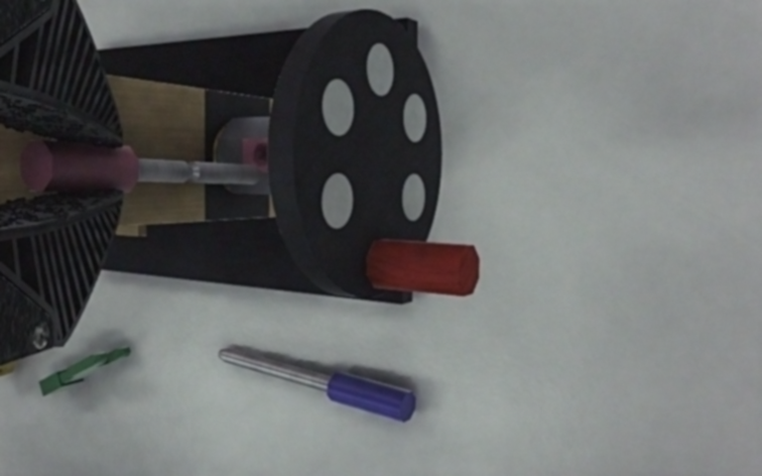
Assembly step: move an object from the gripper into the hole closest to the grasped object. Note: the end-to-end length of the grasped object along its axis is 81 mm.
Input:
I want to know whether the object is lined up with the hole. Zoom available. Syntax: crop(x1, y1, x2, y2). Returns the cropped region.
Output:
crop(200, 110, 310, 220)
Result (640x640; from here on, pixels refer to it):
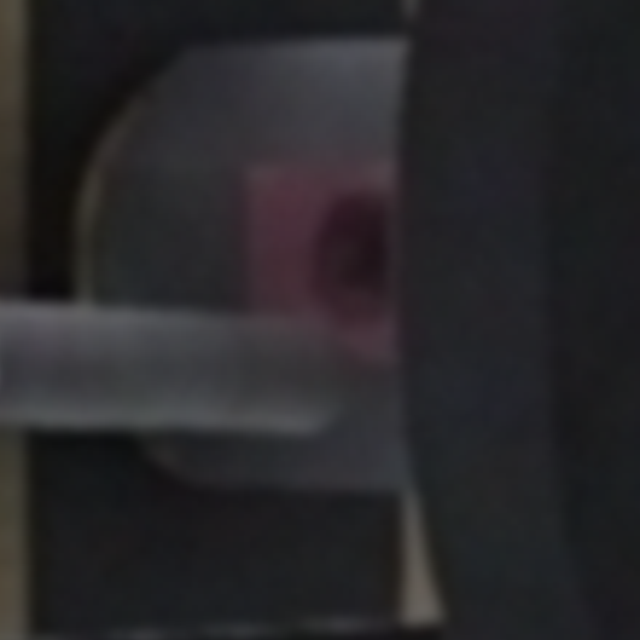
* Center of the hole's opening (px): (360, 263)
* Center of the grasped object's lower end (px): (349, 377)
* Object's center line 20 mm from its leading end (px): (97, 367)
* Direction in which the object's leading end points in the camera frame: [0.51, -0.04, 0.86]
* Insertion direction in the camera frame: [0.52, -0.06, 0.85]
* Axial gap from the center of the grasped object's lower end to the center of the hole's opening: 3 mm
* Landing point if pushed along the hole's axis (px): (384, 377)
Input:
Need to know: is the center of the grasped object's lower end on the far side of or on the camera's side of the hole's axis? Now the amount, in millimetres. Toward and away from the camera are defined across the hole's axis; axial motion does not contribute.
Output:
Camera's side, 2 mm
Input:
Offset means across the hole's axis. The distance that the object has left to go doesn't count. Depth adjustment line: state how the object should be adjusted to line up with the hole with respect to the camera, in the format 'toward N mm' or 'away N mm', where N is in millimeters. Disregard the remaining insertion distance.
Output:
away 2 mm
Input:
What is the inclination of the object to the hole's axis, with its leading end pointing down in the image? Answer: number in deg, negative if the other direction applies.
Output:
1
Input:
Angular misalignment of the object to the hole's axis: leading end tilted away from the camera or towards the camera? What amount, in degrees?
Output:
0°
